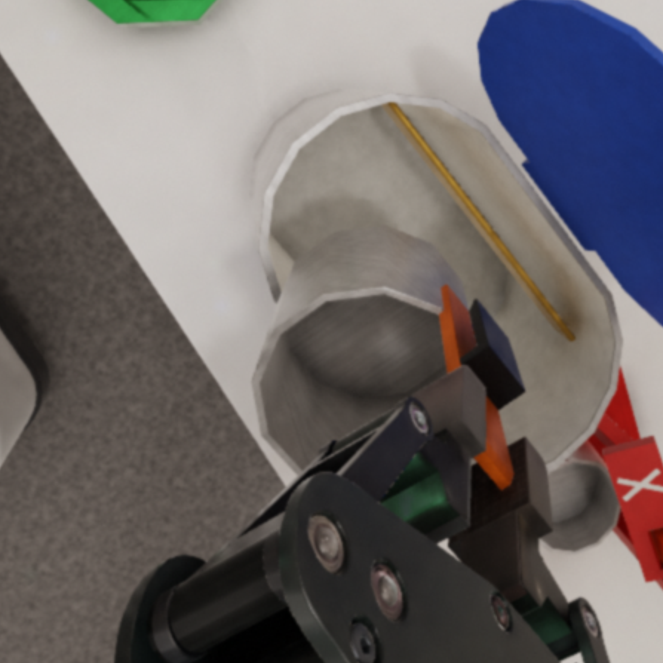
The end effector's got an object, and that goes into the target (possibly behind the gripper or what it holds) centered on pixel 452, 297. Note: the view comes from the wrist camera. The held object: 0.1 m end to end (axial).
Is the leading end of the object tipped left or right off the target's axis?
Right
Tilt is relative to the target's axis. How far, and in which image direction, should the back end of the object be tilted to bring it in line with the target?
11° to the right
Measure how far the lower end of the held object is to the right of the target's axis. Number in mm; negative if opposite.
-29.6
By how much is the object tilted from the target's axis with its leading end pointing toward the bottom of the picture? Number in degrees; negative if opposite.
-8
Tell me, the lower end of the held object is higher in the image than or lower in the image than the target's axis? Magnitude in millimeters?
Lower, 0.1 mm
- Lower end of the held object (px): (372, 315)
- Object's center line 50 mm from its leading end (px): (368, 403)
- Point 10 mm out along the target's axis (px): (461, 306)
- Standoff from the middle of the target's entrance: 12.1 mm
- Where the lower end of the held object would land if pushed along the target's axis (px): (366, 304)
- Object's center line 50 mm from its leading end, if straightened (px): (407, 373)
